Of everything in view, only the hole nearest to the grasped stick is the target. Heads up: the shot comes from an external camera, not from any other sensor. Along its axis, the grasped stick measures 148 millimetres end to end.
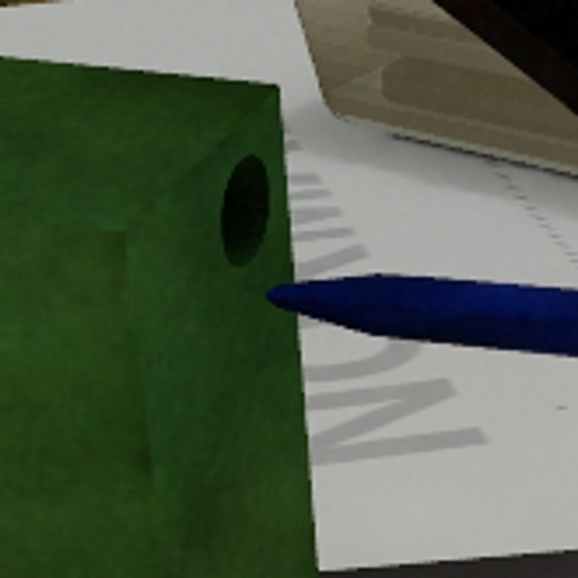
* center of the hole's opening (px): [245, 211]
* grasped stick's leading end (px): [268, 294]
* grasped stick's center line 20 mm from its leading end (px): [444, 310]
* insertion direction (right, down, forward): [-0.90, -0.14, 0.40]
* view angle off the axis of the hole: 65.7 degrees
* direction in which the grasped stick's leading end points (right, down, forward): [-0.83, -0.09, 0.54]
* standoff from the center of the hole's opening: 4 mm
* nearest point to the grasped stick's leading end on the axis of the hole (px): [281, 215]
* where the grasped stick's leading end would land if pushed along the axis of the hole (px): [232, 289]
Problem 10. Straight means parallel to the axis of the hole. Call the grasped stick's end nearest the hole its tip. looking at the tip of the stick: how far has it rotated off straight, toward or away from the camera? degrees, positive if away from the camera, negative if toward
+9.0°
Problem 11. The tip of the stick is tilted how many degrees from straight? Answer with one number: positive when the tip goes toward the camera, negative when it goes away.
-9.0°
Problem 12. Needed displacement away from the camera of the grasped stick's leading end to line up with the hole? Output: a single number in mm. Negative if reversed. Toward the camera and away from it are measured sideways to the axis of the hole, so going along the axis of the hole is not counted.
1
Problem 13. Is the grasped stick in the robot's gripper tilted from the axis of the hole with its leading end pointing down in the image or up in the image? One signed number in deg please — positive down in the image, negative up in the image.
2.7
